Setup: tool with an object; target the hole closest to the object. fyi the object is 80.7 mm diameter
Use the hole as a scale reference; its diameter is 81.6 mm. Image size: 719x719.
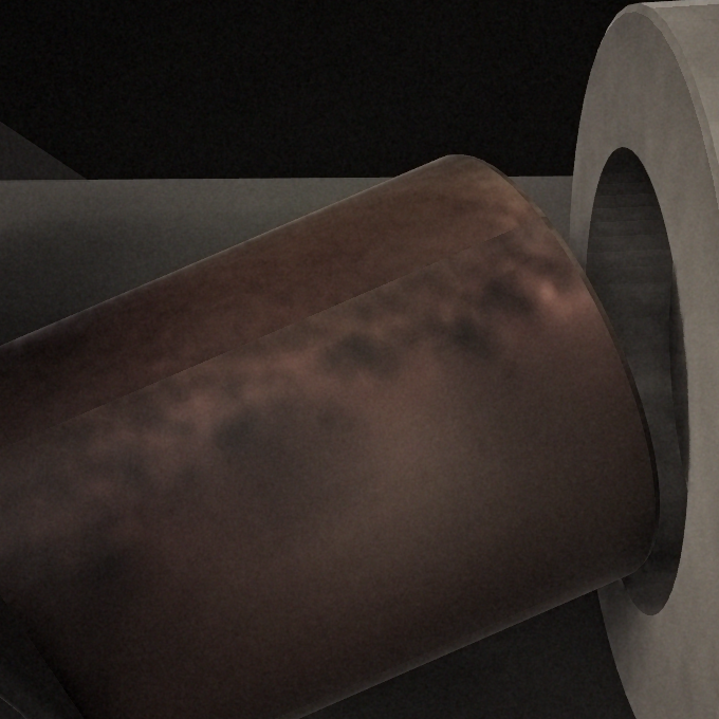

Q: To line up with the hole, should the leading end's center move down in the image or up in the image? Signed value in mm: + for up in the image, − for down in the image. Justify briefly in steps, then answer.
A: Leading end at [524, 364], hole at [624, 377]
Gap along the axis ≈ 17.5 mm
Pushed straight in, it lands at [621, 360]
Its miss has a component of 17.6 px up in the image
Scale that way ≈ 5.56 px/mm
Offset = 17.6 / 5.56 = 3.2 mm
Answer: -3.2
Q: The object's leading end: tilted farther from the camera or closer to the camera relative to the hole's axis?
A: farther
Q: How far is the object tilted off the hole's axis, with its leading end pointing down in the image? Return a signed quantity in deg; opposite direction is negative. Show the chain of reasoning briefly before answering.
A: Leading end at [524, 364]
50 mm back along its center line: [271, 473]
If it were straight, that would be at [253, 375]
The difference has a component of 95.6 px down in the image
At about 5.64 px/mm, that's 95.6 / 5.64 = 17.0 mm
Its back end leans asin(17.0 / 50) = 20° that way, so its leading end points up in the image
Answer: -20
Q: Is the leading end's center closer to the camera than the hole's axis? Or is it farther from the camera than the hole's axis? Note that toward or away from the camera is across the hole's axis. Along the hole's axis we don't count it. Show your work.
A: Leading end at [524, 364], hole at [624, 377]
Gap along the axis ≈ 17.5 mm
Pushed straight in, it lands at [621, 360]
Its miss has a component of 2.2 px farther from the camera
Scale that way ≈ 1.15 px/mm
Offset = 2.2 / 1.15 = 1.9 mm
Answer: farther
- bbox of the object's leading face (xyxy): [424, 152, 663, 573]
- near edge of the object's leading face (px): [620, 333]
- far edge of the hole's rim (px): [586, 377]
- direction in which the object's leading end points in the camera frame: [0.90, -0.36, 0.22]
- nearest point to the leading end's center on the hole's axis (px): [526, 381]
